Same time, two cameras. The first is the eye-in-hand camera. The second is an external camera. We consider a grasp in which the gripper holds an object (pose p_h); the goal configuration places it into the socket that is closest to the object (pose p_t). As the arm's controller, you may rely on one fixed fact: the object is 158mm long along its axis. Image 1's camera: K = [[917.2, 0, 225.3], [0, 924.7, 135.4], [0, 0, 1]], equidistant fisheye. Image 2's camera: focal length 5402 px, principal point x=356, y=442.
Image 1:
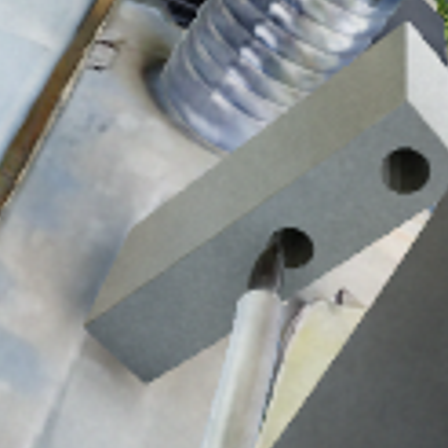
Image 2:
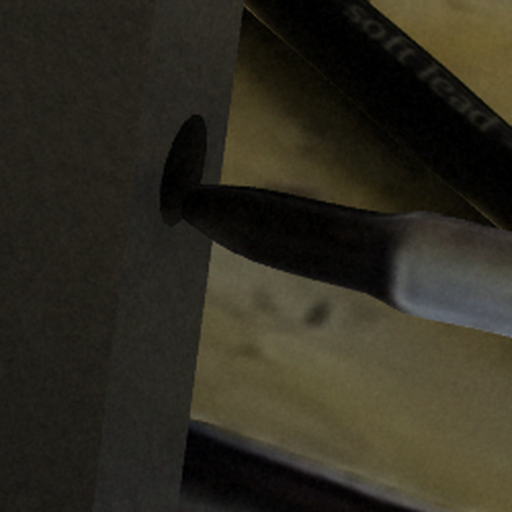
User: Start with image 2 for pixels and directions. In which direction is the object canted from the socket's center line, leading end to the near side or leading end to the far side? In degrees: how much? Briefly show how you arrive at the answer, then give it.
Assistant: If it were straight, the object would be seen about 71° from end-on
It's seen about 70° from end-on
Its rear end leans 71 - 70 = 1° to the near side, so its leading end points to the far side
Final answer: far side, 1°

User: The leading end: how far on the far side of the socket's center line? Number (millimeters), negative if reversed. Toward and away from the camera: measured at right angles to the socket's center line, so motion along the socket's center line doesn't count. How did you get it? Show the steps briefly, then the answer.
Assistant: Image 2: leading end at x=186, y=202, socket at x=183, y=171
Image 1: leading end at x=275, y=249, socket at x=290, y=248
Let g be the gap along the axis, d the offset away from image 2's camera, and s the offset downward in image 2
s ≈ 2.7 mm
In image 2 it looks 1.0 mm out along the axis: 0.94 g + 0.33 d = 1.0
In image 1 it looks 0.8 mm out along the axis: 0.57 g + 0.73 d + 0.39 s = 0.8
Solving: g = 1.6 mm, d = -1.6 mm
Final answer: -1.6
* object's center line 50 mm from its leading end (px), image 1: x=237, y=397
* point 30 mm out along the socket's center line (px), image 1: x=272, y=330
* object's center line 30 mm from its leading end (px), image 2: x=477, y=282
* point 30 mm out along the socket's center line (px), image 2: x=474, y=250
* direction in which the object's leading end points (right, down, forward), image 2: [-0.92, -0.26, 0.30]
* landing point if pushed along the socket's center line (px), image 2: x=170, y=197
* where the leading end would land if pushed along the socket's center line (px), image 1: x=276, y=245
